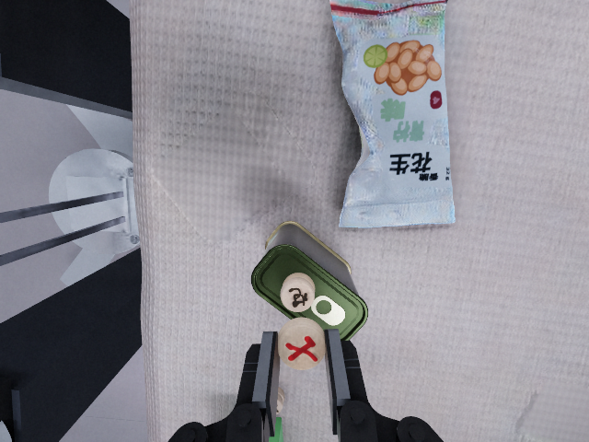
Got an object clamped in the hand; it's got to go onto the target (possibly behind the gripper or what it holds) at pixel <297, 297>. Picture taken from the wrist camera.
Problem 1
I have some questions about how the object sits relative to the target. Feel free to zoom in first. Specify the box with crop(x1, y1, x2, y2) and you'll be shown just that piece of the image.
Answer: crop(230, 240, 370, 380)
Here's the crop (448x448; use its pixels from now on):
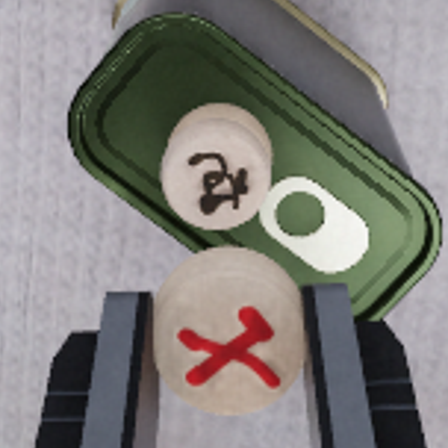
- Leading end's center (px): (229, 312)
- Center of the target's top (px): (215, 183)
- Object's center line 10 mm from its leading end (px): (228, 346)
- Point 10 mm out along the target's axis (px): (214, 204)
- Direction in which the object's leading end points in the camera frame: [0.03, -0.13, 0.99]
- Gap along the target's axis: 0.0581 m
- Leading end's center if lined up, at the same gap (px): (208, 345)
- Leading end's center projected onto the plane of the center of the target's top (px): (230, 158)
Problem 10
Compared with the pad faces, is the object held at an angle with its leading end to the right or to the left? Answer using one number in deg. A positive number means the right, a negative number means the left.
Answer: 0
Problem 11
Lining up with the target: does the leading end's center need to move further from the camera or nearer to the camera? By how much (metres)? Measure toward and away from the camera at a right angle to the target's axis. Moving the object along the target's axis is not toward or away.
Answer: 0.0060 m further
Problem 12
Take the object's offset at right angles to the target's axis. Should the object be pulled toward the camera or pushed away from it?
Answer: pushed
